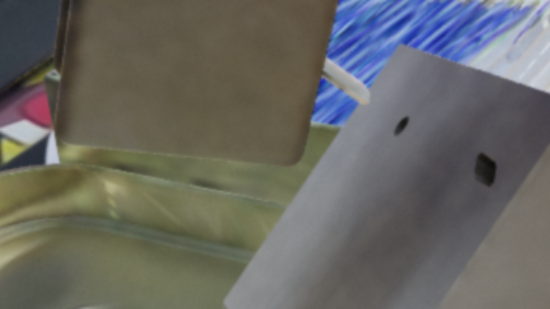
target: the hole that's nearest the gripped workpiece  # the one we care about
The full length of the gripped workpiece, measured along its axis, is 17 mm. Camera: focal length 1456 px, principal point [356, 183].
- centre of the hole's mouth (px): [485, 169]
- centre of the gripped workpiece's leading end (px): [366, 97]
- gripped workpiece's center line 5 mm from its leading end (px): [331, 72]
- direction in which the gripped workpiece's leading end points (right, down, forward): [0.78, 0.53, 0.32]
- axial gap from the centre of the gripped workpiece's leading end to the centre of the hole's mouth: 16.3 mm
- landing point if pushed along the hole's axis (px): [476, 174]
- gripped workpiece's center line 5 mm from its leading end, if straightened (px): [331, 72]
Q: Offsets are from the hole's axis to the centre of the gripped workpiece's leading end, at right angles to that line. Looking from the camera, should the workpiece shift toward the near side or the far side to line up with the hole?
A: Near side
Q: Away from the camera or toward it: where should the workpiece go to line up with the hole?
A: Toward it
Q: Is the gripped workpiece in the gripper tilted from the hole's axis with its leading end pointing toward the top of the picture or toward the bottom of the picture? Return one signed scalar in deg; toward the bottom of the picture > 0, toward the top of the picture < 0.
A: 0
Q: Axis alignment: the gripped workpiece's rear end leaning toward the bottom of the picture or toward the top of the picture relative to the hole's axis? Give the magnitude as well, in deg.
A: 0°
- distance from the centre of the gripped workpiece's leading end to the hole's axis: 1.7 mm
